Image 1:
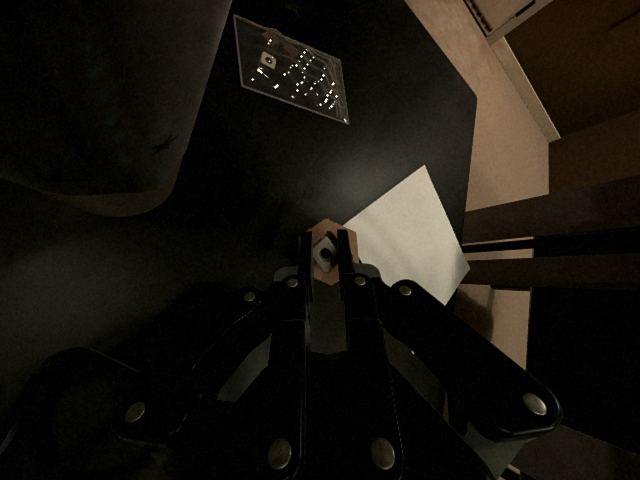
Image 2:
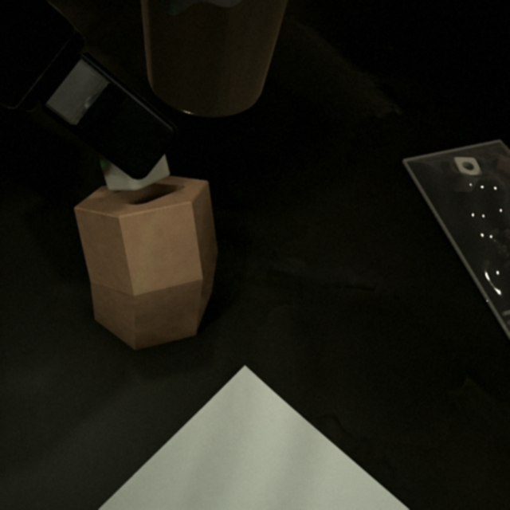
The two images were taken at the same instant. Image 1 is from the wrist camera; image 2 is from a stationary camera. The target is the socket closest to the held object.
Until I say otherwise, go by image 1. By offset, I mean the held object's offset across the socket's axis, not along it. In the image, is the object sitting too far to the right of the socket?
No
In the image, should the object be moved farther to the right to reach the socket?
Yes
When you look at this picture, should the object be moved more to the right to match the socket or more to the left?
right
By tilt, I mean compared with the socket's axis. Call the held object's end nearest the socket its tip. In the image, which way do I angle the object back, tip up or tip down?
Tip down
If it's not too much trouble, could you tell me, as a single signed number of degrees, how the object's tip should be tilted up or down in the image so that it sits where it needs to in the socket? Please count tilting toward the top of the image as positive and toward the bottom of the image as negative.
-5°
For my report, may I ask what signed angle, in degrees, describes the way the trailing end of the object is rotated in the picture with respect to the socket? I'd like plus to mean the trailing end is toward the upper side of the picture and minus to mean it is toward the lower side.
-5°
